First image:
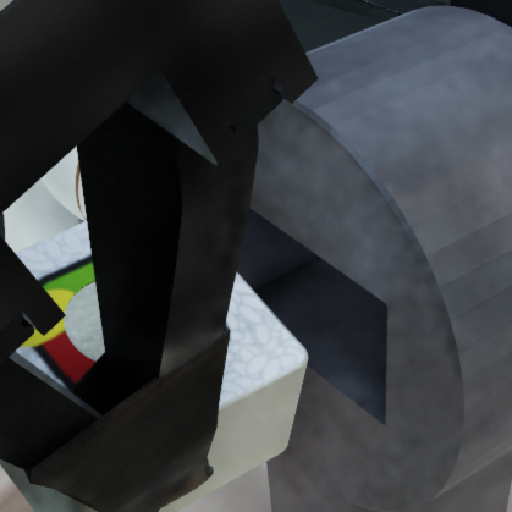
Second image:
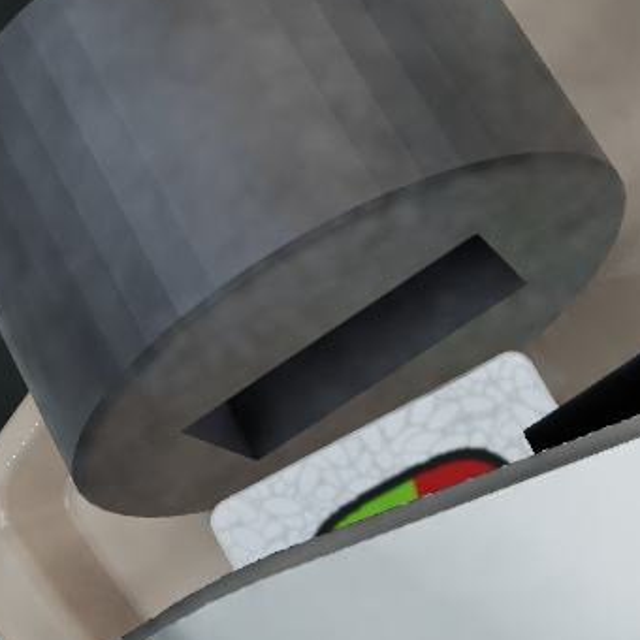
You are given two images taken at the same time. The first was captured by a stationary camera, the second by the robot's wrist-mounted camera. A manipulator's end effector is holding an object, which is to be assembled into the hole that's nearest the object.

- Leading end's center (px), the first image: [227, 315]
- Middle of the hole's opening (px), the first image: [301, 304]
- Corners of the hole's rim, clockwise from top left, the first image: [221, 187], [387, 304], [385, 426], [227, 303]
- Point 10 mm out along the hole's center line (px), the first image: [247, 331]
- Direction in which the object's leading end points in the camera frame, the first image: [0.75, -0.36, 0.56]
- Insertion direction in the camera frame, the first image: [0.75, -0.35, 0.56]
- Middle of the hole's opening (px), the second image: [359, 355]
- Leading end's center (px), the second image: [369, 452]
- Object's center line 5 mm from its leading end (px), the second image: [390, 491]
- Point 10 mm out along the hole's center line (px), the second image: [401, 429]
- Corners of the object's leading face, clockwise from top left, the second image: [203, 509], [516, 341], [516, 402], [235, 553]
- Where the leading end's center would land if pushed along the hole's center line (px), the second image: [325, 375]
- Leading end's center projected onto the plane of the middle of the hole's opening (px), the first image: [283, 287]
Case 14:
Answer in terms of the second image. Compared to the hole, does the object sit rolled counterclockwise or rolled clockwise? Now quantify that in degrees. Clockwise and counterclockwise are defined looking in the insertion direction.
16° clockwise
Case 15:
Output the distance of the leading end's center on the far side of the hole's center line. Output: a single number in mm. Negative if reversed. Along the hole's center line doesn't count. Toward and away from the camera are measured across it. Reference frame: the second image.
0.2
